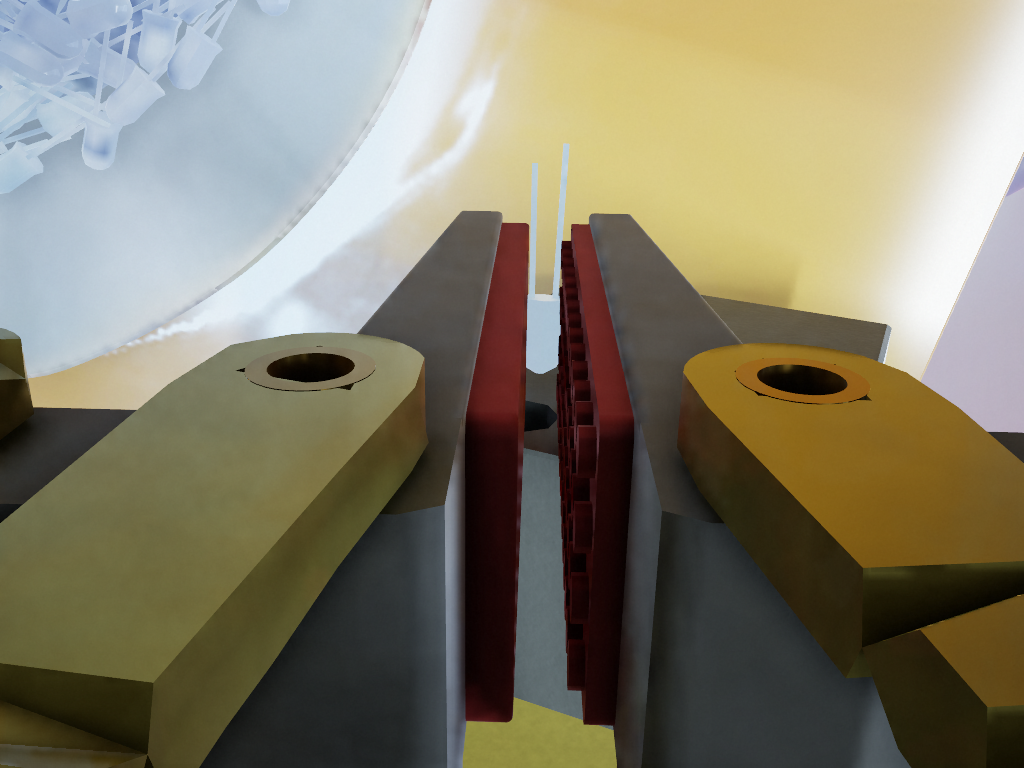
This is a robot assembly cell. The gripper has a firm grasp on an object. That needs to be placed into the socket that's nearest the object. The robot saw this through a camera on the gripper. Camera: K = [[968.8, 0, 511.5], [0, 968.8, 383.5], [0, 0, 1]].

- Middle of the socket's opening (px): (520, 415)
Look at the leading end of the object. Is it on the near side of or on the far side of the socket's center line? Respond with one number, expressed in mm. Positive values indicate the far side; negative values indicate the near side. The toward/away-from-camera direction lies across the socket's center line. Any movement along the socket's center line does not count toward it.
-6.4
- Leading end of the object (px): (539, 372)
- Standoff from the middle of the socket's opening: 8.4 mm
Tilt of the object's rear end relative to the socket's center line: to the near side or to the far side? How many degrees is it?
Far side, 11°
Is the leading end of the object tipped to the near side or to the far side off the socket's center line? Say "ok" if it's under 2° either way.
Near side
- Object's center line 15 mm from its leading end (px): (547, 238)
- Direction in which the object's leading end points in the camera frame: [-0.05, 0.97, 0.22]
